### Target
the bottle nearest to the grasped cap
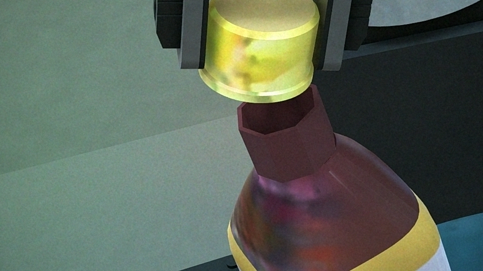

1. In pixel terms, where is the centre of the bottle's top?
(277, 106)
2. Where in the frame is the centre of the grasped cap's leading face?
(255, 72)
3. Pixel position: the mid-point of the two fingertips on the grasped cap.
(258, 35)
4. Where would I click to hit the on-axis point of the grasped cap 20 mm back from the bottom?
(262, 13)
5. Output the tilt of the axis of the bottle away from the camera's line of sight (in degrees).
53°
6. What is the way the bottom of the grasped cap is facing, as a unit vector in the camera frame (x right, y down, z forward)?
[-0.09, 0.80, 0.59]
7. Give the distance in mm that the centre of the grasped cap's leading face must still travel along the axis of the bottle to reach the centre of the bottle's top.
24.5 mm
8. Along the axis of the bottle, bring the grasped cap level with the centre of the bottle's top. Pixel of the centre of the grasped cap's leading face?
(279, 133)
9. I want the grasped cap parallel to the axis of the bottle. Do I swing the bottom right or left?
right
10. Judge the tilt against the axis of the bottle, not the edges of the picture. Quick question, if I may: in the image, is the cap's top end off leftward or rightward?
It is off 23° rightward.
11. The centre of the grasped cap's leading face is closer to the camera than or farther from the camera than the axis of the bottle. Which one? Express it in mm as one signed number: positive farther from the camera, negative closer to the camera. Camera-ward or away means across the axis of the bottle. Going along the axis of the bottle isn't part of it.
-12.7
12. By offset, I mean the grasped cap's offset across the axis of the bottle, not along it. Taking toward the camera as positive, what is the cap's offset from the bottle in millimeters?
12.7 mm
